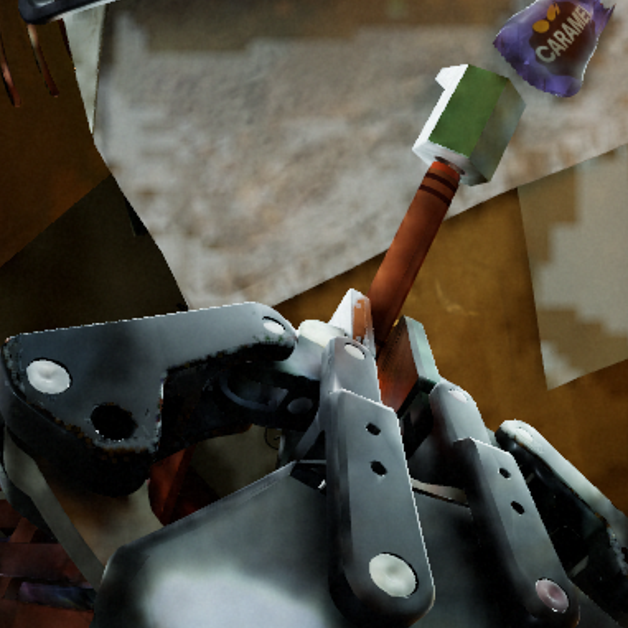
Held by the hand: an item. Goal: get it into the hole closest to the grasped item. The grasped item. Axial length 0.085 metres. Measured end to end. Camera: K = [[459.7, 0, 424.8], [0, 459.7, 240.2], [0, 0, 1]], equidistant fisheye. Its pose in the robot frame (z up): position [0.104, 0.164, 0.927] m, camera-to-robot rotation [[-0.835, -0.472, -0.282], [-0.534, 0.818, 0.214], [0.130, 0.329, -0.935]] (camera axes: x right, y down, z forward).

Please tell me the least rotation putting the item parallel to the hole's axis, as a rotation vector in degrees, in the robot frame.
[-4, 0, 0]
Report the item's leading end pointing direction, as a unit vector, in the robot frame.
[0.01, -0.90, -0.44]
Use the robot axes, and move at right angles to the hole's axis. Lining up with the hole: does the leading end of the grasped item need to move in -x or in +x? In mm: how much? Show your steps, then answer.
Move right ≈ 0.2 mm, along [-0.97, -0.10, 0.24]
Move away from the camera ≈ 1.6 mm, along [-0.26, 0.37, -0.89]
x: 0.2 × -0.97 + 1.6 × -0.26 = -0.6 mm
Answer: -x, 0.6 mm
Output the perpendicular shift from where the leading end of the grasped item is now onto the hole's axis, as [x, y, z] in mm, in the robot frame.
[-0.6, 0.6, -1.4]
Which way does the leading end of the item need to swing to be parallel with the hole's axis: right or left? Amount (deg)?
right, 1°
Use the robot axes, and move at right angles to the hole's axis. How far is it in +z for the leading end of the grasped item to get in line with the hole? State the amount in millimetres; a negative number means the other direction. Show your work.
Move right ≈ 0.2 mm, along [-0.97, -0.10, 0.24]
Move away from the camera ≈ 1.6 mm, along [-0.26, 0.37, -0.89]
z: 0.2 × 0.24 + 1.6 × -0.89 = -1.4 mm
Answer: -1.4
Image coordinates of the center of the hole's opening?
x=450, y=165
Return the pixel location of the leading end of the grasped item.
x=447, y=169
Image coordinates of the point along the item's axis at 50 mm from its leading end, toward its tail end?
x=384, y=301
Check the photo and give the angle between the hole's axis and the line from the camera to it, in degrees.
71°
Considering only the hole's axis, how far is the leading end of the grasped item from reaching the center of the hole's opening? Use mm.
2.1 mm
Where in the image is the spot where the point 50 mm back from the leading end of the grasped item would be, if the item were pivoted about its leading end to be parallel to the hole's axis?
x=380, y=300
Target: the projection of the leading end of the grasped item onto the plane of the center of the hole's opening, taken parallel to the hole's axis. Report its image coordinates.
x=450, y=164
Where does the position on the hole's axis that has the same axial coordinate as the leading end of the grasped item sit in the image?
x=447, y=170
